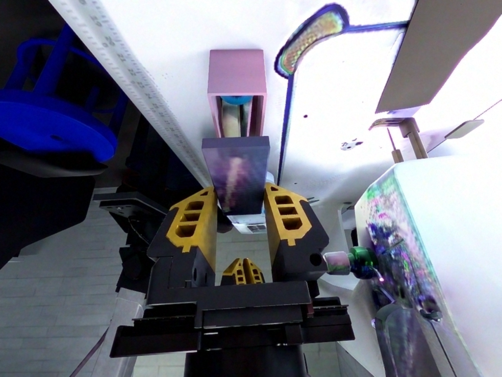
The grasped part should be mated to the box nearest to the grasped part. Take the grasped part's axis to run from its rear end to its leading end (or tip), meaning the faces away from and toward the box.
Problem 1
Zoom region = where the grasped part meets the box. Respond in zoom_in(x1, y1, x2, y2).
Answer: zoom_in(170, 10, 390, 230)
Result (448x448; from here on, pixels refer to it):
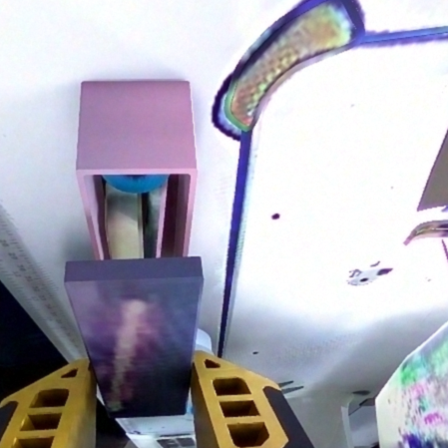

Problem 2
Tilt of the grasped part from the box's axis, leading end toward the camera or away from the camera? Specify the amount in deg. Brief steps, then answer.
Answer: Leading end at (142, 350)
10 mm back along its center line: (142, 374)
If it were straight, that would be at (142, 376)
The difference has a component of 1.1 px toward the camera
At about 0.94 px/mm, that's 1.1 / 0.94 = 1.2 mm
Its rear end leans asin(1.2 / 10) = 7° that way, so its leading end points away from the camera
Answer: Away, 7°

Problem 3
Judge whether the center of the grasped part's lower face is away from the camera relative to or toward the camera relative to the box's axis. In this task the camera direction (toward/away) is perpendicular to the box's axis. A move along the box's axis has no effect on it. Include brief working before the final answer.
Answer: Leading end at (142, 350), box at (141, 270)
Gap along the axis ≈ 28.3 mm
Pushed straight on, it lands at (141, 285)
Its miss has a component of 15.0 px away from the camera
Scale that way ≈ 1.46 px/mm
Offset = 15.0 / 1.46 = 10.3 mm
Answer: Away

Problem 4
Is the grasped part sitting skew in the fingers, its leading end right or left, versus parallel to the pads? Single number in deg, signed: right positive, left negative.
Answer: 0

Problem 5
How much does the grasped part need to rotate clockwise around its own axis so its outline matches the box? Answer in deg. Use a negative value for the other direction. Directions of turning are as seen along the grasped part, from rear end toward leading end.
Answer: 1

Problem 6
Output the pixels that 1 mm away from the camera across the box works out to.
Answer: 1.6

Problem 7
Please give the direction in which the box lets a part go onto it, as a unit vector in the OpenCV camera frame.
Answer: [-0.03, -0.93, 0.37]

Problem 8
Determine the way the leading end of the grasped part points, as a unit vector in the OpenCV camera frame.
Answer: [-0.05, -0.88, 0.48]

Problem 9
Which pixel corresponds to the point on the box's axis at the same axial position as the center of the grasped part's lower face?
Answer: (142, 339)

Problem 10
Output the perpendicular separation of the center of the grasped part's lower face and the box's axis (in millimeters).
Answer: 10.3 mm
